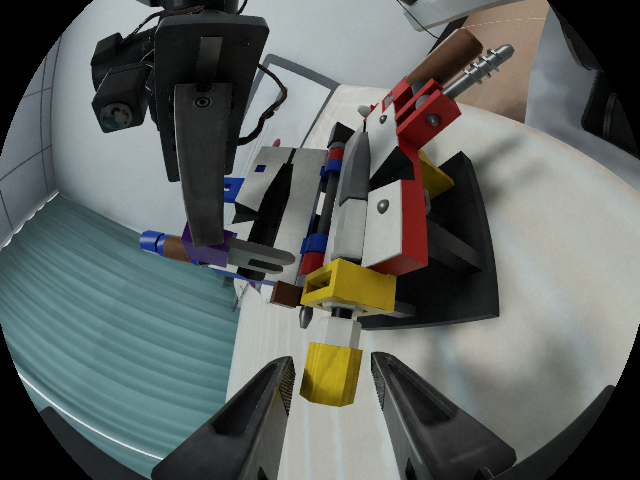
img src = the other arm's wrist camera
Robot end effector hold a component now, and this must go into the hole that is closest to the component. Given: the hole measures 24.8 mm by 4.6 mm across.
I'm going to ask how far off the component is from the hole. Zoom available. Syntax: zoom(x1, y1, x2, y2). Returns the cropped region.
zoom(130, 140, 380, 390)
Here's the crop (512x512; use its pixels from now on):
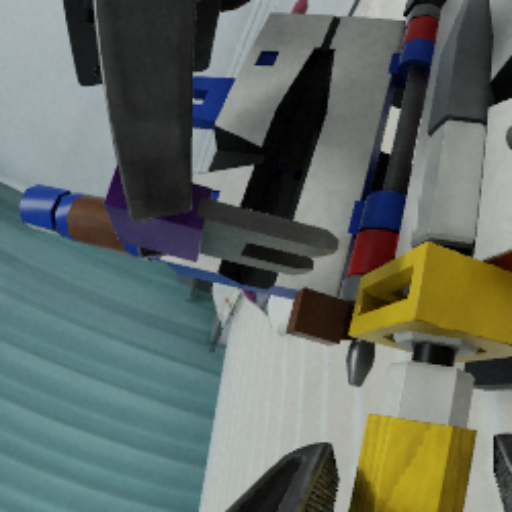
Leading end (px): (322, 258)
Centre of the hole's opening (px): (382, 292)
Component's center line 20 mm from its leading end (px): (226, 235)
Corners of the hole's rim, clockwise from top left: (363, 289), (413, 265), (408, 297), (357, 315)
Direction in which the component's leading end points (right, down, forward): [0.90, 0.25, 0.35]
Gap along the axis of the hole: 13.8 mm
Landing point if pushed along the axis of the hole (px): (383, 278)
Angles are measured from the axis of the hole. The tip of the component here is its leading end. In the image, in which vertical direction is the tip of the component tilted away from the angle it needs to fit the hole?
Up
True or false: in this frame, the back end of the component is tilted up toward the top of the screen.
False
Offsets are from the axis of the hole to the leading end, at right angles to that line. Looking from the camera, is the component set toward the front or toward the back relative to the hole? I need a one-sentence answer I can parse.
It is set toward the back.
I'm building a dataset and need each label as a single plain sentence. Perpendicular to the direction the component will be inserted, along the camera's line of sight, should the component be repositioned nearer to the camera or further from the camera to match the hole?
It should be repositioned nearer to the camera.
